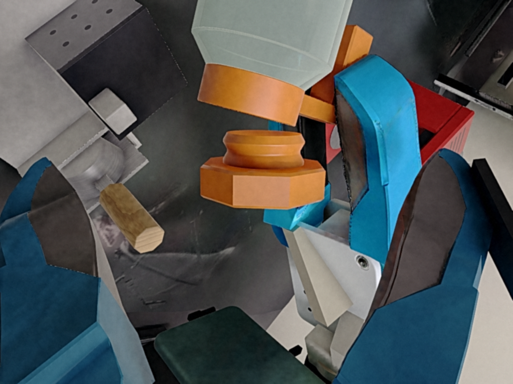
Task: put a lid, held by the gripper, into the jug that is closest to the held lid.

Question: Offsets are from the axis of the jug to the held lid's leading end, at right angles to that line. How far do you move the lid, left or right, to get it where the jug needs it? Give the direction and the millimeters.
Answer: 8.3 mm left
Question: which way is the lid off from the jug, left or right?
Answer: right
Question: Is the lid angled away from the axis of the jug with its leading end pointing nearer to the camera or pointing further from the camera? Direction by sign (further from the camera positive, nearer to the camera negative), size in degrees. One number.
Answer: -2
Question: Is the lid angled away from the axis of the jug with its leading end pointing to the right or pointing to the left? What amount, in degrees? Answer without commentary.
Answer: Left, 14°
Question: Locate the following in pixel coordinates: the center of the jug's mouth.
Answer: [246, 113]
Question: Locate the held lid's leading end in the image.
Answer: [264, 132]
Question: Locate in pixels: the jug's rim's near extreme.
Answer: [245, 112]
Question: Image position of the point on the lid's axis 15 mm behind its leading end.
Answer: [262, 173]
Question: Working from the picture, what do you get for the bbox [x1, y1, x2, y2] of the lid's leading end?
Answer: [224, 129, 303, 136]
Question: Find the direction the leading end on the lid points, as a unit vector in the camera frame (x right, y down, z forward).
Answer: [0.02, -0.97, -0.23]
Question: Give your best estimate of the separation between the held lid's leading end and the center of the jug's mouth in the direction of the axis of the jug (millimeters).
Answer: 5.2 mm
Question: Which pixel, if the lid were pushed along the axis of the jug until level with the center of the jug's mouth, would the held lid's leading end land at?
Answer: [267, 119]
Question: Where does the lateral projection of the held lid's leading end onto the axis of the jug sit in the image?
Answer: [243, 126]
